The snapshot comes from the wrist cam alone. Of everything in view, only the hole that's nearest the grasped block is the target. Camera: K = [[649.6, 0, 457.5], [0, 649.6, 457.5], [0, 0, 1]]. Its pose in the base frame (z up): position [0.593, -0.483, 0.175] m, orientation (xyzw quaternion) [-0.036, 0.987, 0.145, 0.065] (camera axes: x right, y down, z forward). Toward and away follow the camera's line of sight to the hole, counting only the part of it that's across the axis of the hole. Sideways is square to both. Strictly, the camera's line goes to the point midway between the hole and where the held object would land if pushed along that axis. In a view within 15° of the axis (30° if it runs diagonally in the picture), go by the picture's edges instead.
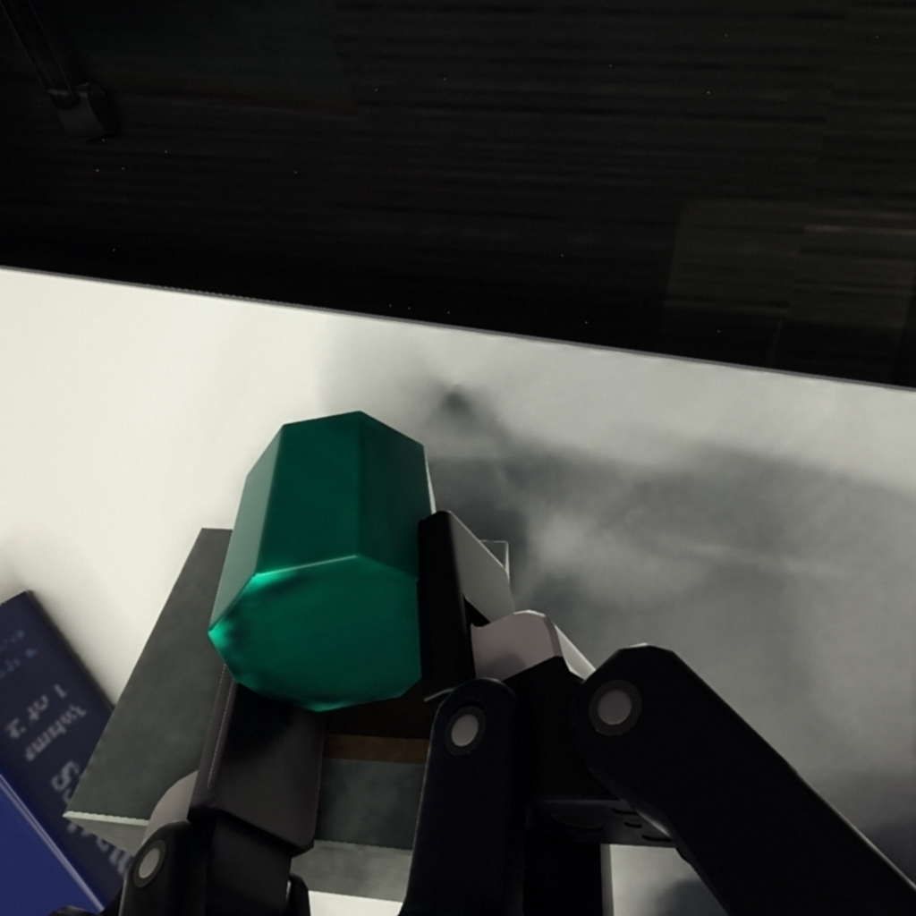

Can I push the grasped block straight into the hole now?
No. Swing the grasped block's rear end 7° to the near side, pivoting on its leading end. Turn it 14° clockwise, as seen from its rear end. Shift the grasped block 1 mm right and 2 mm to the far side. Then slide it straight in.
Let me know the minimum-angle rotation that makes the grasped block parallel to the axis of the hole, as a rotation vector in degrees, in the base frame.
[-6, -2, -3]
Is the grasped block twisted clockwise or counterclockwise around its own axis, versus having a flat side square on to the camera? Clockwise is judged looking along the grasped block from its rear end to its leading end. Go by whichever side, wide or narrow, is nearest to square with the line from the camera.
Clockwise
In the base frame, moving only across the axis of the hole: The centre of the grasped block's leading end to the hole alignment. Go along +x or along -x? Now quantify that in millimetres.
0 mm
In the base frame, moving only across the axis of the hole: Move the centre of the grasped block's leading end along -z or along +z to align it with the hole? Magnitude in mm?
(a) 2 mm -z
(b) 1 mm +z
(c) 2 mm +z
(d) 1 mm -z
a
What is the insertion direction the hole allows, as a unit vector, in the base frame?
[-0.06, 0.86, -0.50]
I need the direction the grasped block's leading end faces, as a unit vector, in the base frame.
[-0.12, 0.91, -0.40]
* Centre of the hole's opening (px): (374,641)
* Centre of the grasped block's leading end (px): (360,617)
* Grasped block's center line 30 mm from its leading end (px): (323,514)
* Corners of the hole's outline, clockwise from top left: (315,559), (471,567), (450,744), (261,727)
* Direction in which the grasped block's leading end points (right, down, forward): [0.13, 0.77, 0.63]
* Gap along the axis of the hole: 14 mm
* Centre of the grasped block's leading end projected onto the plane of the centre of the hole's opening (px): (372,649)
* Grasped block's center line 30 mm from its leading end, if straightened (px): (328,529)
